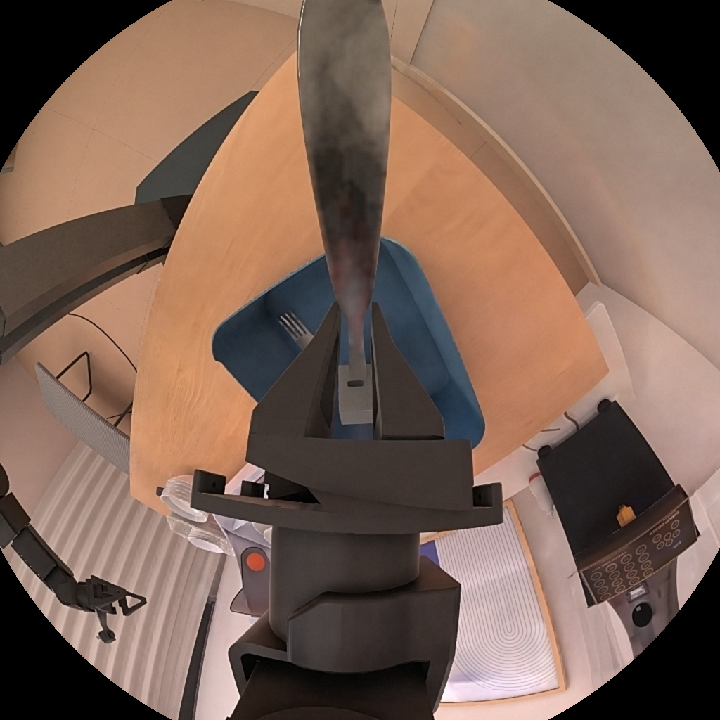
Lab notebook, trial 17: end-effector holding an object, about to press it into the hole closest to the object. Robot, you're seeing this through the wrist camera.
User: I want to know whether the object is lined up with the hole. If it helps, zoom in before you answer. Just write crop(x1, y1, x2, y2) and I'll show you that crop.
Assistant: crop(320, 330, 420, 430)
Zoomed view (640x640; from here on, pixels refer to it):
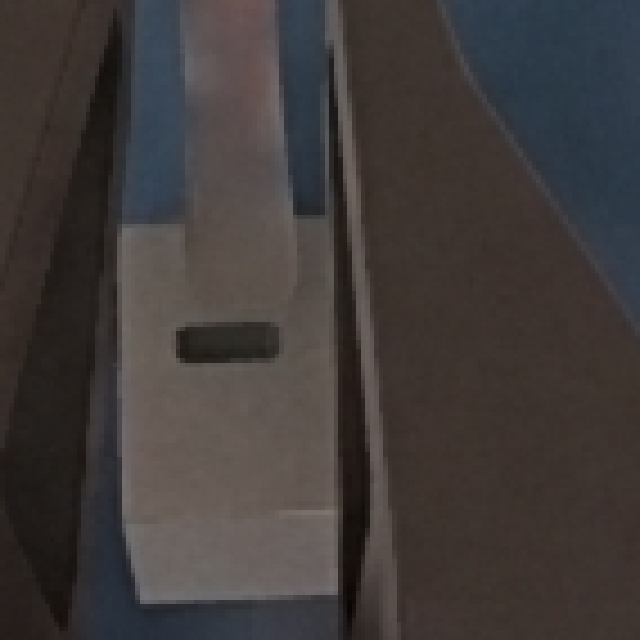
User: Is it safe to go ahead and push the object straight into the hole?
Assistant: No. Swing the object's rear end 12 degrees farther from the camera, pivoting on its leading end. Shift the object 2 mm left and 2 mm farther from the camera. Then guide it straight in.
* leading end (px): (242, 300)
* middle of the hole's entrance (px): (228, 342)
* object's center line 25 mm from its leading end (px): (240, 251)
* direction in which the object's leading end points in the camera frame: [0.00, 0.30, 0.95]
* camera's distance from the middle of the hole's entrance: 26.0 cm
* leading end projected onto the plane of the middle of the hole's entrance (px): (243, 352)
